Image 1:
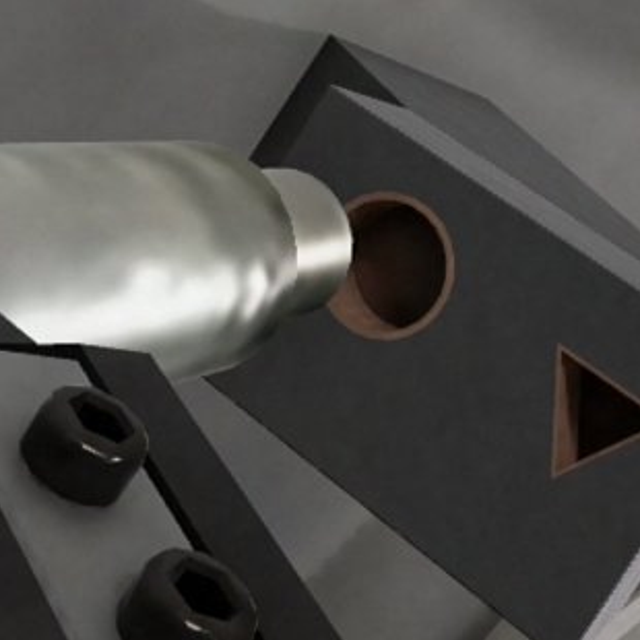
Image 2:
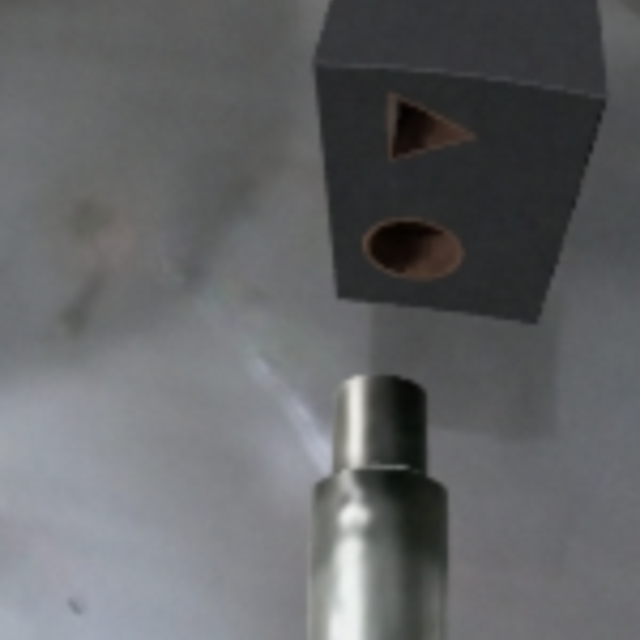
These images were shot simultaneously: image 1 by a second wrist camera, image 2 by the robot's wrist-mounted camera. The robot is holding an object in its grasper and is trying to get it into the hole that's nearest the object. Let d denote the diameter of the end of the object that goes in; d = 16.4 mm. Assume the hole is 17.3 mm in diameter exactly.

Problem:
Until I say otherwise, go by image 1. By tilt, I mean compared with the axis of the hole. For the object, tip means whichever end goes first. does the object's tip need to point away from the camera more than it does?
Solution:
yes

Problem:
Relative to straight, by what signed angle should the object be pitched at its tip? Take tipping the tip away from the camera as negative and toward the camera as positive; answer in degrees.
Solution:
-3.7°

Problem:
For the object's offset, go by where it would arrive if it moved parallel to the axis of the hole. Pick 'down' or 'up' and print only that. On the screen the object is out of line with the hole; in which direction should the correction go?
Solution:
down

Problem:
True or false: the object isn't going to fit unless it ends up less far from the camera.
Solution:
False

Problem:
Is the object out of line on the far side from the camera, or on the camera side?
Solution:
On the camera side, 1 mm.

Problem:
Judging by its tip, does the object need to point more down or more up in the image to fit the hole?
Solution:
down

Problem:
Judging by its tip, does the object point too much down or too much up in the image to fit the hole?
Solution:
up
